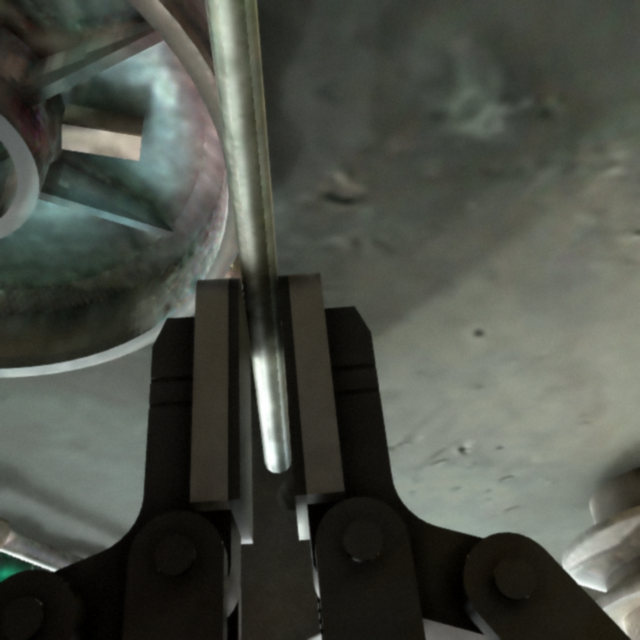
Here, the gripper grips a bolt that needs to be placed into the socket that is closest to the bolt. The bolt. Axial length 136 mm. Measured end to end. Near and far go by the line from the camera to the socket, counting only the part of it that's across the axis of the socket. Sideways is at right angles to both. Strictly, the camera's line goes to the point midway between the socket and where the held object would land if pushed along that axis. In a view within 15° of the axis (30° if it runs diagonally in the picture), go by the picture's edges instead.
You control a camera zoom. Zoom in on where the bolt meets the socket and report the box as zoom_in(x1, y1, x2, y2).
zoom_in(190, 370, 360, 540)
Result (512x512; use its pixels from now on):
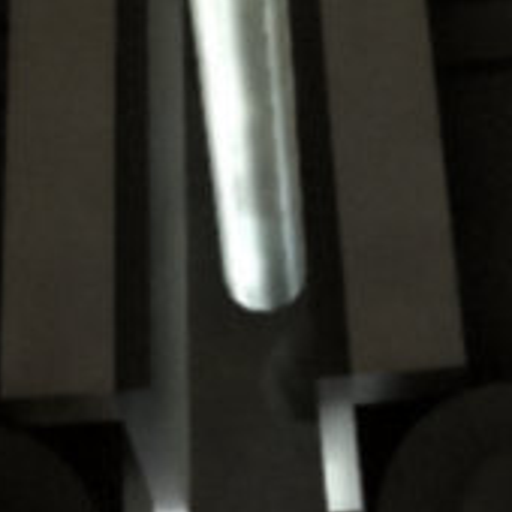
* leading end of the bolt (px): x=265, y=275
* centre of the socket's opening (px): x=314, y=373
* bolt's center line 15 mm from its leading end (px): x=254, y=165
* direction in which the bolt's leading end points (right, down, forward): [0.01, 0.64, 0.77]
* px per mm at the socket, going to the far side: 11.3
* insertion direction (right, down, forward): [0.16, 0.61, 0.78]
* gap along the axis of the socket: 19.8 mm
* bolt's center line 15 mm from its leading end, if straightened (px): x=219, y=172
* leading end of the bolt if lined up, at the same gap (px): x=263, y=256
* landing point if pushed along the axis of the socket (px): x=316, y=391
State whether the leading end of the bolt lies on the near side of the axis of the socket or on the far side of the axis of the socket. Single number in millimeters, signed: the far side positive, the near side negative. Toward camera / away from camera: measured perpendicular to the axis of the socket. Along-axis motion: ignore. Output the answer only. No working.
-1.5
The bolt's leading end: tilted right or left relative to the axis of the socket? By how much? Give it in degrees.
9° left
